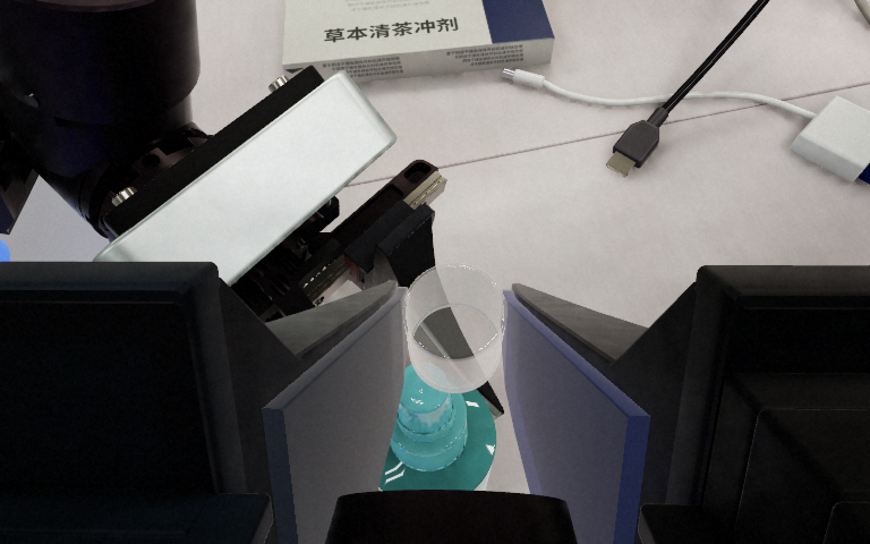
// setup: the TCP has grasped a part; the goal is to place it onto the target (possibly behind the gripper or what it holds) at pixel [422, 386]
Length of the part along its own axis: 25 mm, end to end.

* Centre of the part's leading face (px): (454, 347)
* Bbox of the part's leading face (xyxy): [409, 304, 501, 393]
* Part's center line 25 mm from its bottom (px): (454, 309)
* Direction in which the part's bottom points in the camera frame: [0.03, 0.40, 0.91]
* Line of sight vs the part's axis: 16.0°
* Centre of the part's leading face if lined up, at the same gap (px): (414, 343)
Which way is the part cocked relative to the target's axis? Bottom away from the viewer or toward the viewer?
Away
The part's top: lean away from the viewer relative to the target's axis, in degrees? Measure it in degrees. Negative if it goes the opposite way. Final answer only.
-7.3
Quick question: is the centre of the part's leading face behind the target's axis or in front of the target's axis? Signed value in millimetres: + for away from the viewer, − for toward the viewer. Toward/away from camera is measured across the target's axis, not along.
-2.0
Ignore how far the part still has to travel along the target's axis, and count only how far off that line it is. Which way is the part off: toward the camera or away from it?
Toward the camera, 2.0 mm.
